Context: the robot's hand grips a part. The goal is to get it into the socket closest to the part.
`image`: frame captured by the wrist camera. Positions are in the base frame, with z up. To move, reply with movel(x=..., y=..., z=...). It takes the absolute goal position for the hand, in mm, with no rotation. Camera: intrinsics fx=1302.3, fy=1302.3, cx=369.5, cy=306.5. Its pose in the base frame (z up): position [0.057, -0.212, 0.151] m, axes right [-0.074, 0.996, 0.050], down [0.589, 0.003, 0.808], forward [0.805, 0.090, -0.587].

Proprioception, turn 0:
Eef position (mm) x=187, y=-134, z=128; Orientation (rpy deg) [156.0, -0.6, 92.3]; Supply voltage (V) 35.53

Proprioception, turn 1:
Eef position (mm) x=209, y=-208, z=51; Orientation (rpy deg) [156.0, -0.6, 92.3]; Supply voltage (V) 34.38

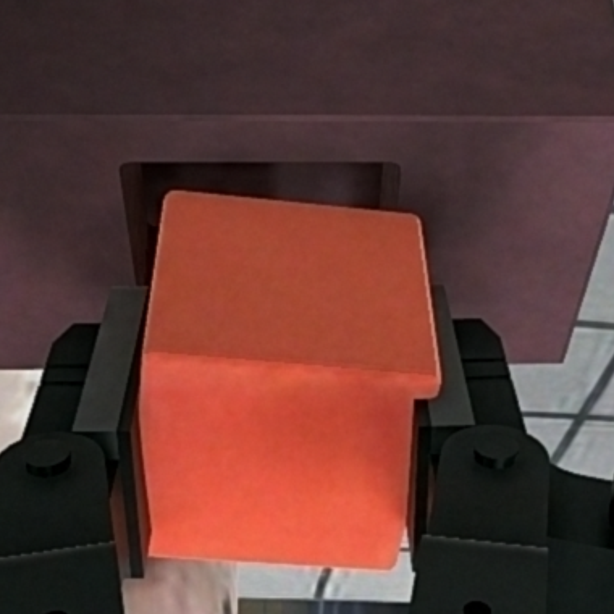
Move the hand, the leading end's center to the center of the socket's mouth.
movel(x=210, y=-211, z=41)
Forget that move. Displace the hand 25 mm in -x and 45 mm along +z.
movel(x=184, y=-208, z=96)
